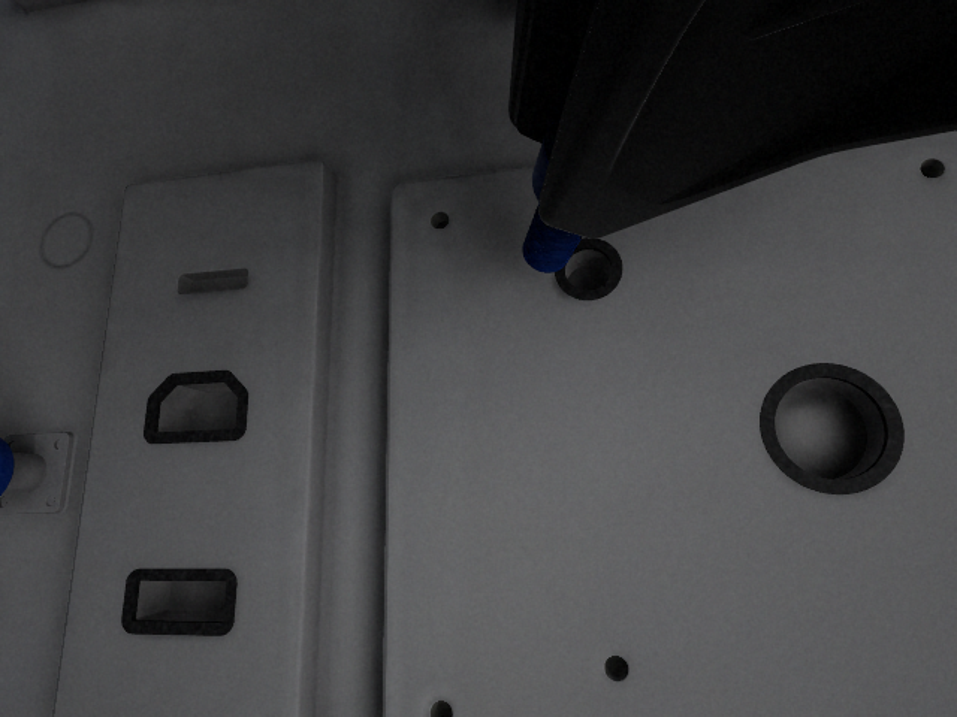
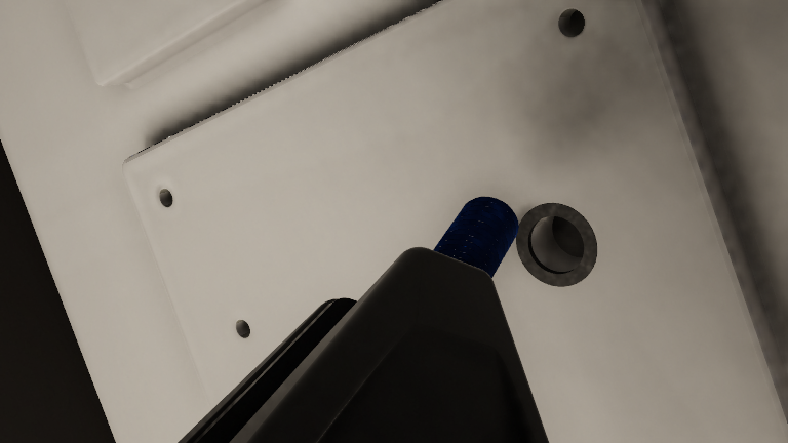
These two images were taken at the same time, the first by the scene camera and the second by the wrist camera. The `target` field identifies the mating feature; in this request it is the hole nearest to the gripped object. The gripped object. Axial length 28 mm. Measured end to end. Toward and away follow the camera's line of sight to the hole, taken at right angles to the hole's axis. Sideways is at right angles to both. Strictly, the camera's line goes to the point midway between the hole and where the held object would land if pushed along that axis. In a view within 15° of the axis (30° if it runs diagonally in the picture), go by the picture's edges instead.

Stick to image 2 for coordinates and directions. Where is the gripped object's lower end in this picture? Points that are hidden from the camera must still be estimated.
(489, 221)
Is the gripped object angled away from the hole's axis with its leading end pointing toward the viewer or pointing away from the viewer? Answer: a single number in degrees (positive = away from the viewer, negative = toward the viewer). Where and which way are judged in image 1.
-3
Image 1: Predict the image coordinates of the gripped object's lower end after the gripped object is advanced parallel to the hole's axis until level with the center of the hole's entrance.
(549, 279)
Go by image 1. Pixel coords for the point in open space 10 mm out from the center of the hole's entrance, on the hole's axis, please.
(588, 246)
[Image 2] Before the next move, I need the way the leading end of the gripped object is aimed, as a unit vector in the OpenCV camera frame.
[0.39, -0.48, 0.79]
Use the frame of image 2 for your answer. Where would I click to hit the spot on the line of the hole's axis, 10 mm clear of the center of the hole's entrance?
(526, 263)
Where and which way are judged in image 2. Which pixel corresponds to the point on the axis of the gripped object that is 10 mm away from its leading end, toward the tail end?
(465, 259)
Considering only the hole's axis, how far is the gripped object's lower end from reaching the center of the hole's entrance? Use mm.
13 mm
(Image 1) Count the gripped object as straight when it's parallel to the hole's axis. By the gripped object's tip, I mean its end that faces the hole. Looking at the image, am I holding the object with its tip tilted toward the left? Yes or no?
Yes
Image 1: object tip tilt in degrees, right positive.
-16
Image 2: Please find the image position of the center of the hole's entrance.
(555, 245)
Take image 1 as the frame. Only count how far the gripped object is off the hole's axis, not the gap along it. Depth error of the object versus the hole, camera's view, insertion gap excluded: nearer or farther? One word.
nearer
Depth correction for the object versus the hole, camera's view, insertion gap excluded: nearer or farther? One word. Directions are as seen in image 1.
farther
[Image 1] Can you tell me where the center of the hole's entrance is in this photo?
(588, 268)
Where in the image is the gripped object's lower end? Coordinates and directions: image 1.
(545, 252)
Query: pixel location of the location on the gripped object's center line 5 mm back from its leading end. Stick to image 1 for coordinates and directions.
(552, 238)
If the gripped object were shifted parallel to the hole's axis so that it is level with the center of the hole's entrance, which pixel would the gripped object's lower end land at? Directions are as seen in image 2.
(529, 201)
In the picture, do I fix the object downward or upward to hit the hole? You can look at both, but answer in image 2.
Fix it downward in the picture.
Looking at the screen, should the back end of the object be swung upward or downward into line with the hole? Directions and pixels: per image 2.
upward
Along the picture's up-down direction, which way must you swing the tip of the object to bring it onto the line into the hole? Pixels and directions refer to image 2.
Downward
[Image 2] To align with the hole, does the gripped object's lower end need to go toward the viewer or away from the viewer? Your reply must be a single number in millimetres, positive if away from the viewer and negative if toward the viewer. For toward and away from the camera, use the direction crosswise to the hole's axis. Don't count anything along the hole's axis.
0
